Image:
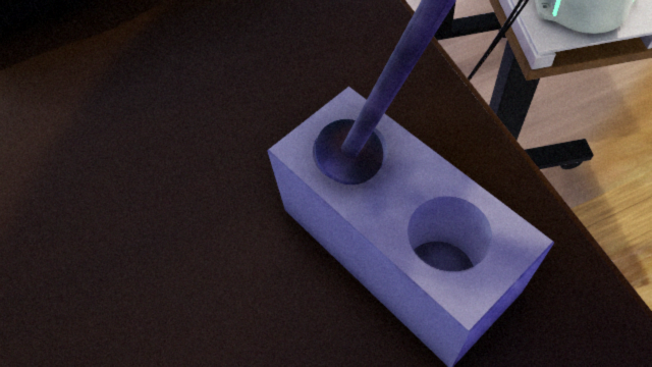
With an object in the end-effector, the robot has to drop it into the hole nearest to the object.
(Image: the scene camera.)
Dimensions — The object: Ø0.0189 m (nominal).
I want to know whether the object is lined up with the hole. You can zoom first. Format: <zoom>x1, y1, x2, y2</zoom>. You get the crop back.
<zoom>170, 0, 510, 340</zoom>
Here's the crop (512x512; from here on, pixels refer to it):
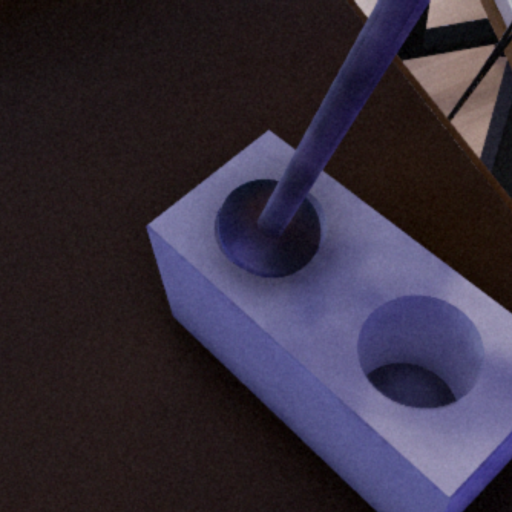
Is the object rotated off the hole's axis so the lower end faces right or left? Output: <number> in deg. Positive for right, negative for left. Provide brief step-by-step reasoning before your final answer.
Lower end at [268, 229]
50 mm back along its center line: [360, 74]
If it were straight, that would be at [251, 15]
The difference has a component of 103.2 px right
At about 7.85 px/mm, that's 103.2 / 7.85 = 13.1 mm
Its upper end leans asin(13.1 / 50) = 15° that way, so its lower end points left
Final answer: -15
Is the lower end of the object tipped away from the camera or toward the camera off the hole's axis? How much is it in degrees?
away, 11°
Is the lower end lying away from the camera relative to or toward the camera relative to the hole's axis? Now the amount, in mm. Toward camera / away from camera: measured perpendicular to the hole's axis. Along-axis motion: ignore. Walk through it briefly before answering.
Lower end at [268, 229], hole at [270, 225]
Gap along the axis ≈ 4.4 mm
Pushed straight in, it lands at [269, 242]
Its miss has a component of 17.2 px toward the camera
Scale that way ≈ 4.46 px/mm
Offset = 17.2 / 4.46 = 3.9 mm
Final answer: toward, 3.9 mm
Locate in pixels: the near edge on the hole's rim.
[274, 274]
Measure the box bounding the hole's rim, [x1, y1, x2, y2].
[214, 180, 327, 274]
